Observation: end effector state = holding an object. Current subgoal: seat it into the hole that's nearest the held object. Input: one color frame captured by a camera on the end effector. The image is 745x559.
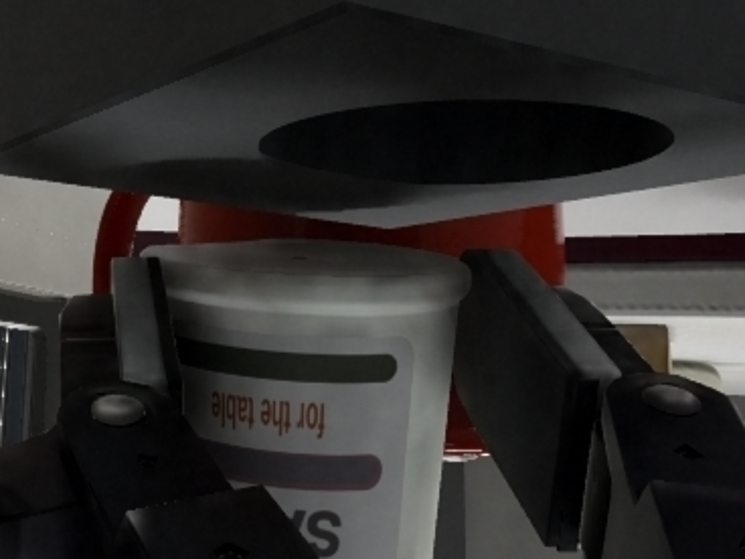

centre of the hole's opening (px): (454, 148)
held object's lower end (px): (300, 252)
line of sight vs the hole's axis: 78 degrees
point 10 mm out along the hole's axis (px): (456, 233)
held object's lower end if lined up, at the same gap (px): (456, 227)
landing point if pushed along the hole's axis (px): (301, 186)
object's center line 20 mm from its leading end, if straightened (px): (299, 398)
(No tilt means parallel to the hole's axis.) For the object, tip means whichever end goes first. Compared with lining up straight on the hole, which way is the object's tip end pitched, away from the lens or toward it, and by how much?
Toward the lens, 15°
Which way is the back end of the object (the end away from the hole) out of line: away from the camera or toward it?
Away from the camera
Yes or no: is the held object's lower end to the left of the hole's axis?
yes
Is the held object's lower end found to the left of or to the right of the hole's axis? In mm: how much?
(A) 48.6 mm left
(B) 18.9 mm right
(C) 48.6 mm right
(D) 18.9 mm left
D
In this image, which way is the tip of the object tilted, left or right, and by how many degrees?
Right, 2 degrees
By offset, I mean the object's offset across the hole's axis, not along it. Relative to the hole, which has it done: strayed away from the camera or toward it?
away
